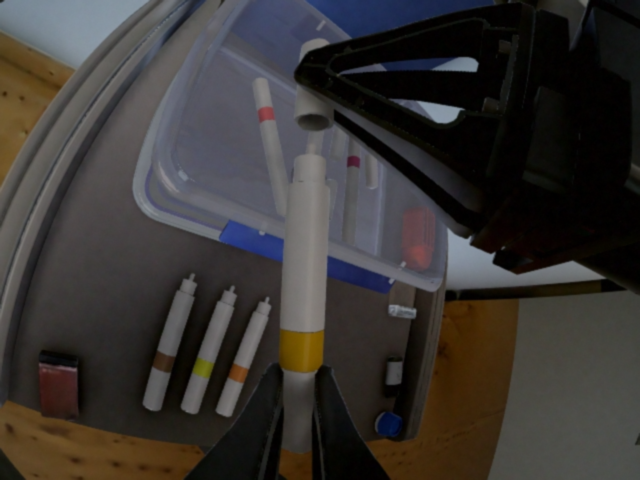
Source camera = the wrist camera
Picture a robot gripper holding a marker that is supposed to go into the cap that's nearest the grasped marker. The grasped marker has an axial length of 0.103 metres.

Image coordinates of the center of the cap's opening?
[313, 122]
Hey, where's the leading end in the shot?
[311, 143]
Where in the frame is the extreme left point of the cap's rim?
[297, 122]
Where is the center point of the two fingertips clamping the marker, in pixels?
[299, 375]
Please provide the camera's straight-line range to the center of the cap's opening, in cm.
10.9 cm
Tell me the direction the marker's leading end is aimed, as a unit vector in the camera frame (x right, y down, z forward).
[0.04, -0.99, 0.12]
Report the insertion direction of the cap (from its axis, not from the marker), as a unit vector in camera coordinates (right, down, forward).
[0.04, -0.98, 0.17]
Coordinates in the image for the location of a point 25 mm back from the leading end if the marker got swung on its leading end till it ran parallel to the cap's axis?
[307, 214]
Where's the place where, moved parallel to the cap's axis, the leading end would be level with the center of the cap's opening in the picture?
[312, 123]
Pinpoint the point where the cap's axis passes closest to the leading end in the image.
[312, 142]
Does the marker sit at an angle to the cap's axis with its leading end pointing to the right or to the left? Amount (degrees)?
0 degrees
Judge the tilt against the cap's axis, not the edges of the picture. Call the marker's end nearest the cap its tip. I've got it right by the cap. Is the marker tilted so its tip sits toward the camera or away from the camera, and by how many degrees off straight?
Tip toward the camera, 3°
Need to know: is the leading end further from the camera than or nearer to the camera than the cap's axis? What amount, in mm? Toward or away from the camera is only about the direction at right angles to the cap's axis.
Further, 0.3 mm
